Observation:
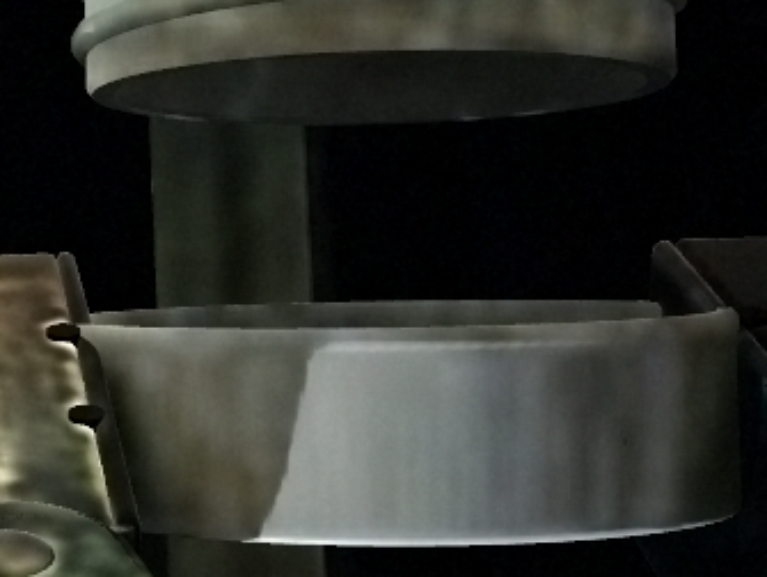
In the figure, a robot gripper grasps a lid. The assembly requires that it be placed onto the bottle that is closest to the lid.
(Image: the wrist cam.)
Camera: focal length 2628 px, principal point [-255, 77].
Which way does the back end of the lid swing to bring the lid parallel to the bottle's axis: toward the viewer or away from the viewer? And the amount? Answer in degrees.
Toward, 5°

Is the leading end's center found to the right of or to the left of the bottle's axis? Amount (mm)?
0 mm

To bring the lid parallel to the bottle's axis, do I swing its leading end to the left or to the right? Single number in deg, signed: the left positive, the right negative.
0

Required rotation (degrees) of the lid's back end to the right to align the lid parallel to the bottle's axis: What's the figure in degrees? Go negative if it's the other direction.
0
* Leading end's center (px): [384, 313]
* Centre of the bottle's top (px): [375, 91]
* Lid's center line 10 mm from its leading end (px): [390, 480]
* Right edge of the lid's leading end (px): [736, 307]
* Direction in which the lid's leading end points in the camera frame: [-0.03, -1.00, 0.05]
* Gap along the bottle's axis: 13 mm
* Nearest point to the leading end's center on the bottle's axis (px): [381, 313]
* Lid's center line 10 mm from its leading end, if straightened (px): [389, 481]
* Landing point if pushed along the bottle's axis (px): [377, 91]
